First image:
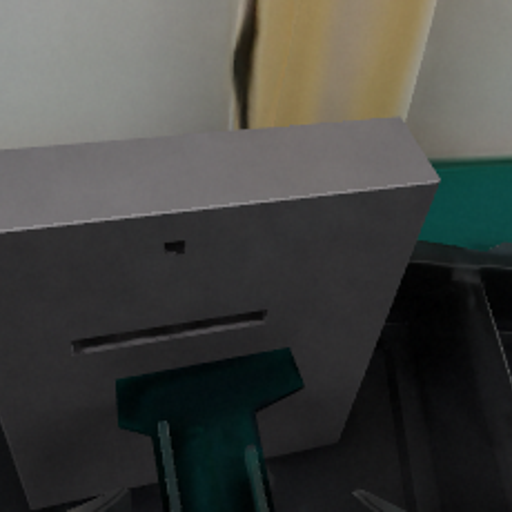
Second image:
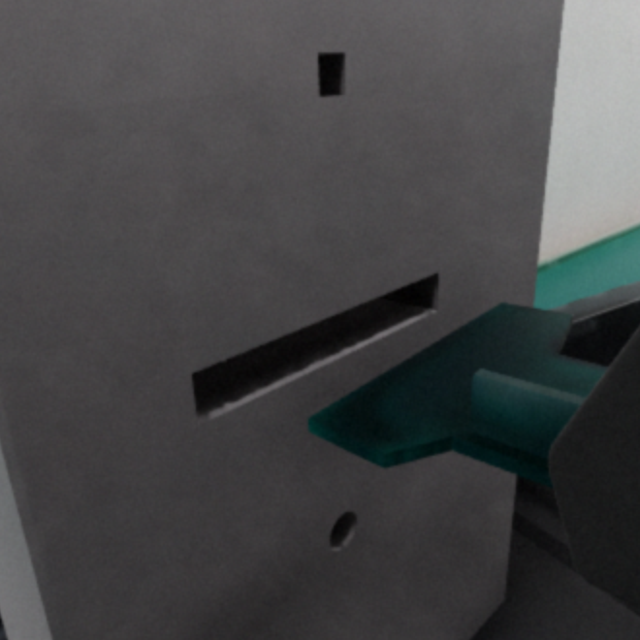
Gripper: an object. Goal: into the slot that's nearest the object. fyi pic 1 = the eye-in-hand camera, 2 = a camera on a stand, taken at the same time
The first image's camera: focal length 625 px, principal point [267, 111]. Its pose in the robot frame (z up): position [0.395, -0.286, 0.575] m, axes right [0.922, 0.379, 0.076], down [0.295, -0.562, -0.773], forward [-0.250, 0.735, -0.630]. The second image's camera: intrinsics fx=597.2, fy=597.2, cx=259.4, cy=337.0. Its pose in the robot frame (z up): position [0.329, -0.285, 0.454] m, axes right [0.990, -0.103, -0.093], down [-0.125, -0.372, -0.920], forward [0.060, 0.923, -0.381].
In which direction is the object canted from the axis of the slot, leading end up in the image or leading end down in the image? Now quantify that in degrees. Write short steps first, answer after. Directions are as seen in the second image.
Leading end at [415, 356]
20 mm back along its center line: [553, 397]
If it were straight, that would be at [552, 396]
The difference has a component of 1.8 px down in the image
At about 8.0 px/mm, that's 1.8 / 8.0 = 0.2 mm
Its rear end leans asin(0.2 / 20) = 1° that way, so its leading end points up in the image
Final answer: up, 1°
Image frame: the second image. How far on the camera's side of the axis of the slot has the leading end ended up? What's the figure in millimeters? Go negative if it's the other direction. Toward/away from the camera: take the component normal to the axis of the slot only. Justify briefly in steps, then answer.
The second image: leading end at [415, 356], slot at [338, 336]
The first image: leading end at [204, 362], slot at [172, 331]
Let g be the gap along the axis, d the offset away from the second image's camera, and s the offset downward in the second image
s ≈ -0.3 mm
In the second image it looks 11.7 mm out along the axis: 0.79 g + 0.61 d = 11.7
In the first image it looks 7.1 mm across the axis (right is positive): 0.84 d - 0.54 s = 7.1
Solving: g = 8.4 mm, d = 8.3 mm
Final answer: -8.3
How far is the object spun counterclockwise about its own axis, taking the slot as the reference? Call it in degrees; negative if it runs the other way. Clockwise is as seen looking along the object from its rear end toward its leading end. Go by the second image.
3
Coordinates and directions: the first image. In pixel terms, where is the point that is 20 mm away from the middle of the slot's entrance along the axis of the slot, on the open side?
[183, 402]
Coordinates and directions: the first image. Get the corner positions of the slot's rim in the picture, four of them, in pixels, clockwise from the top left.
[70, 340], [267, 309], [265, 323], [72, 355]
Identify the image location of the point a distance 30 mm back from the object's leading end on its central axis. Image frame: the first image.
[226, 480]
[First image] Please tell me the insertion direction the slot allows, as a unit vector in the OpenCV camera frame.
[-0.24, -0.63, 0.74]
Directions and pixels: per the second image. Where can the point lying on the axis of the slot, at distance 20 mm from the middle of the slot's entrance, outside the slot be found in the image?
[460, 371]
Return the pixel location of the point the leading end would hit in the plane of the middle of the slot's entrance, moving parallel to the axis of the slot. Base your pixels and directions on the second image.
[370, 343]
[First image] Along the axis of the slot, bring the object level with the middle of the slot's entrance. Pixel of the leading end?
[199, 334]
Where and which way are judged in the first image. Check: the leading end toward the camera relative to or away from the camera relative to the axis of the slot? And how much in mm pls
away, 4.4 mm
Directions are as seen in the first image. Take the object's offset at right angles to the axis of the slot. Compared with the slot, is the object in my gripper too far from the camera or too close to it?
It's too far from the camera.
